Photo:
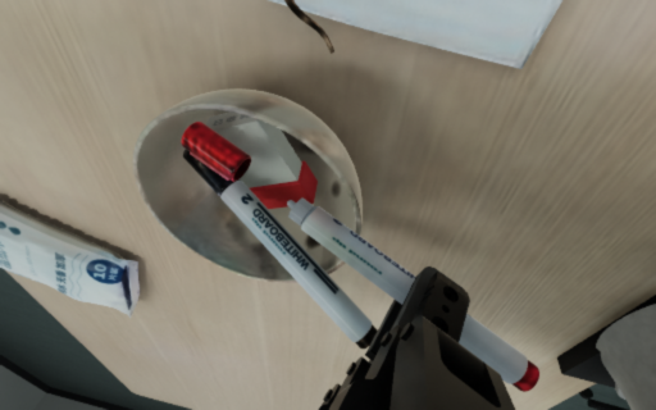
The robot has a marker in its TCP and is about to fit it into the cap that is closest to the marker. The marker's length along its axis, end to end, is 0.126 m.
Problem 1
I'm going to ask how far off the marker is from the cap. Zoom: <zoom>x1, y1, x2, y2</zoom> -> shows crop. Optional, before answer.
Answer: <zoom>220, 120, 380, 280</zoom>
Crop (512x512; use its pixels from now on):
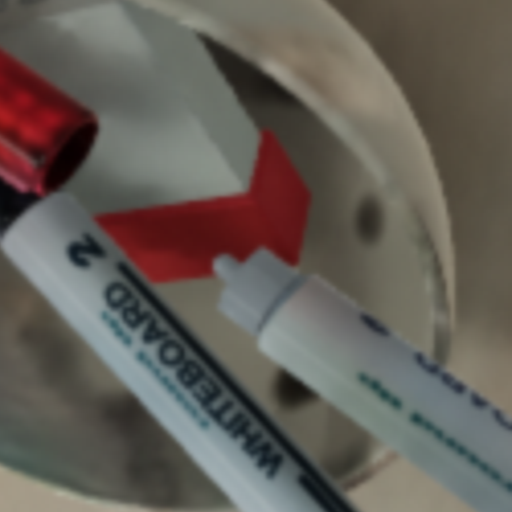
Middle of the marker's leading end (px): x=215, y=259
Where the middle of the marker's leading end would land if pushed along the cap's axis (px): x=68, y=157
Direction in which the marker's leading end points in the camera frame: [-0.80, -0.58, 0.17]
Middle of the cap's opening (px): x=71, y=156
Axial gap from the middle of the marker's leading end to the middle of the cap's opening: 26.7 mm
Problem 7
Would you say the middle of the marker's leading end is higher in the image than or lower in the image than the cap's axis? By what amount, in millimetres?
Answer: 0.3 mm lower
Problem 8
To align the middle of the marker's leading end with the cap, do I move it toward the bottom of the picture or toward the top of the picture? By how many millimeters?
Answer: 0.3 mm up
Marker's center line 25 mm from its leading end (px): x=351, y=359
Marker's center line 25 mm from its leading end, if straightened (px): x=354, y=356
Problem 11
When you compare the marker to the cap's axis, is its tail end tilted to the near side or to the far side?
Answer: Near side
